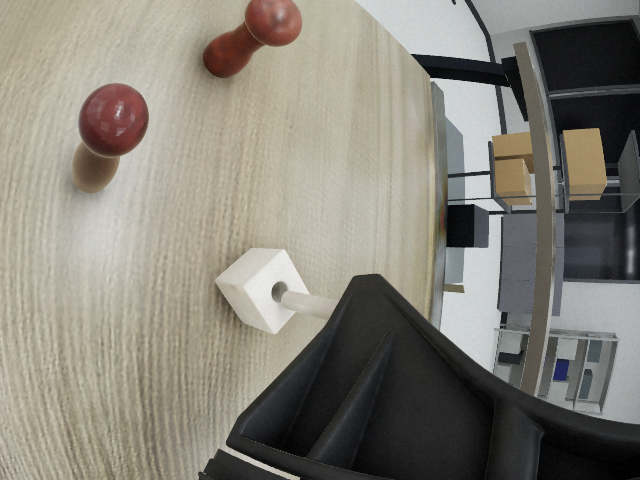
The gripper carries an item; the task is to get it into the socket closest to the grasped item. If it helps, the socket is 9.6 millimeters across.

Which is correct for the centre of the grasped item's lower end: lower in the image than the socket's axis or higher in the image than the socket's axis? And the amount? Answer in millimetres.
Lower, 3 mm

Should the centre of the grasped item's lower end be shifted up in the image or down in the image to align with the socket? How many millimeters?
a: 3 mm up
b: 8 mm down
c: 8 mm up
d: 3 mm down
a

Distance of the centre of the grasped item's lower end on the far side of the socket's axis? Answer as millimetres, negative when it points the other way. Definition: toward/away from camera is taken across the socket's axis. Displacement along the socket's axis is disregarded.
+3

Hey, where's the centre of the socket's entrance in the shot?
[280, 292]

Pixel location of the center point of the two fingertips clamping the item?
[372, 283]

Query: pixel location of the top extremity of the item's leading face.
[290, 290]

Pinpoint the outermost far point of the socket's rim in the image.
[288, 294]

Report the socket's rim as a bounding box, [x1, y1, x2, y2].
[271, 281, 289, 303]

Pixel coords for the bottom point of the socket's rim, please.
[278, 303]

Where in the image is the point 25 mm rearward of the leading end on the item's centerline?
[327, 309]

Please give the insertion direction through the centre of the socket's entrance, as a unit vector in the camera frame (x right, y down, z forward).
[-0.72, -0.01, 0.69]

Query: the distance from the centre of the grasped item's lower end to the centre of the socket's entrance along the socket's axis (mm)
2 mm

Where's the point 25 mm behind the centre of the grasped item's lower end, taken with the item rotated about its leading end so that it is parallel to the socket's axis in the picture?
[327, 308]

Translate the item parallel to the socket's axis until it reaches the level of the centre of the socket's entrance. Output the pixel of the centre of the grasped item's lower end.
[284, 299]
